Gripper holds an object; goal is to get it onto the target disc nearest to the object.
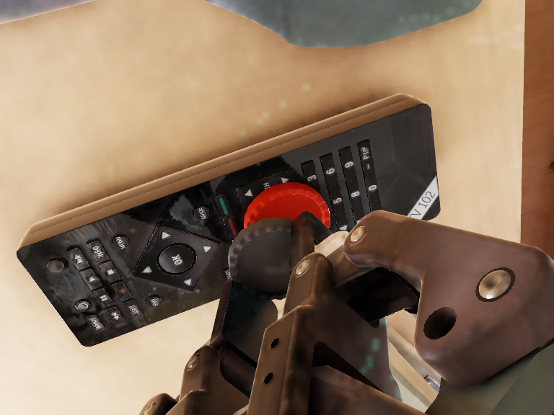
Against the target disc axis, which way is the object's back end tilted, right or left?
Left
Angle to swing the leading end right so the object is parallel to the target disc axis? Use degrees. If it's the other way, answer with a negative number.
-7
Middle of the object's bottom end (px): (274, 254)
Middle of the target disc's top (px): (289, 227)
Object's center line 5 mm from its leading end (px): (275, 263)
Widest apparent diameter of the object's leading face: 92 px
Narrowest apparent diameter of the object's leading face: 72 px
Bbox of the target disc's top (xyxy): [246, 189, 330, 262]
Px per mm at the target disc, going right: 2.6
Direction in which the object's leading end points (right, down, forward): [-0.12, -0.53, 0.84]
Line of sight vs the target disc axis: 36 degrees
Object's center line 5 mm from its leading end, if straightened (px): (277, 262)
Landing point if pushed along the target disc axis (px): (267, 237)
